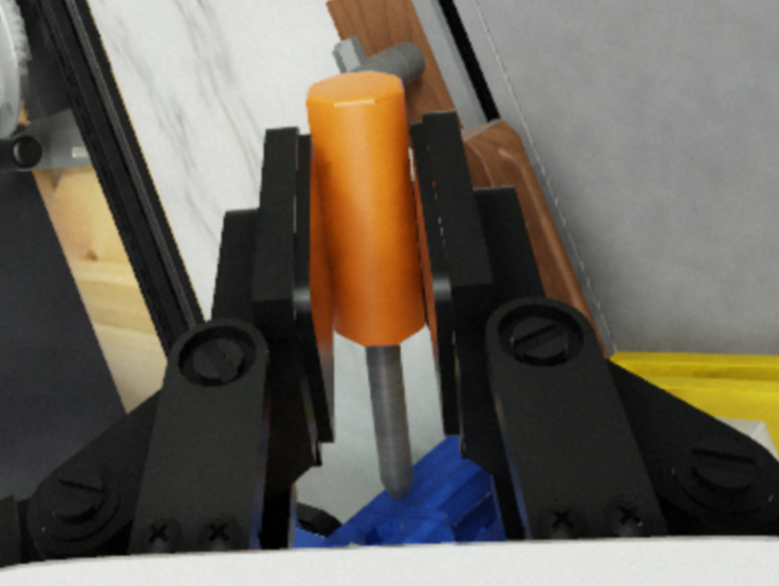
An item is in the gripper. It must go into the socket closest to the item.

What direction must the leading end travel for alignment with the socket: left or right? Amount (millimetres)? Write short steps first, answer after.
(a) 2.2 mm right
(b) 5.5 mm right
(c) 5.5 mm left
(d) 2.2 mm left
Leading end at [398, 495], socket at [379, 528]
Gap along the axis ≈ 2.9 mm
Pushed straight in, it lands at [404, 510]
Its miss has a component of 30.5 px right
Scale that way ≈ 5.59 px/mm
Offset = 30.5 / 5.59 = 5.5 mm
So: c
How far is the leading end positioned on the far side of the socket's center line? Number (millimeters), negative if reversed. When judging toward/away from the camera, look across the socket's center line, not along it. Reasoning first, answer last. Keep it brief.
Leading end at [398, 495], socket at [379, 528]
Gap along the axis ≈ 2.9 mm
Pushed straight in, it lands at [404, 510]
Its miss has a component of 7.4 px farther from the camera
Scale that way ≈ 2.82 px/mm
Offset = 7.4 / 2.82 = 2.6 mm
So: 2.6
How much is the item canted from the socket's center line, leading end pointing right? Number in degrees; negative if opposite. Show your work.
Leading end at [398, 495]
50 mm back along its center line: [371, 246]
If it were straight, that would be at [294, 240]
The difference has a component of 65.0 px right
At about 5.83 px/mm, that's 65.0 / 5.83 = 11.1 mm
Its tail end leans asin(11.1 / 50) = 13° that way, so its leading end points left
So: -13
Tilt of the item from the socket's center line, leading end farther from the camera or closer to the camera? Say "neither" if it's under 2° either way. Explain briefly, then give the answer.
If it were straight, the item would be seen about 64° from end-on
It's seen about 49° from end-on
Its tail end leans 64 - 49 = 15° closer to the camera, so its leading end points farther from the camera
So: Farther
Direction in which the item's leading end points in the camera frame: [0.14, 0.94, 0.30]
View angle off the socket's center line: 63°
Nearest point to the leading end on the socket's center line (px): [373, 514]
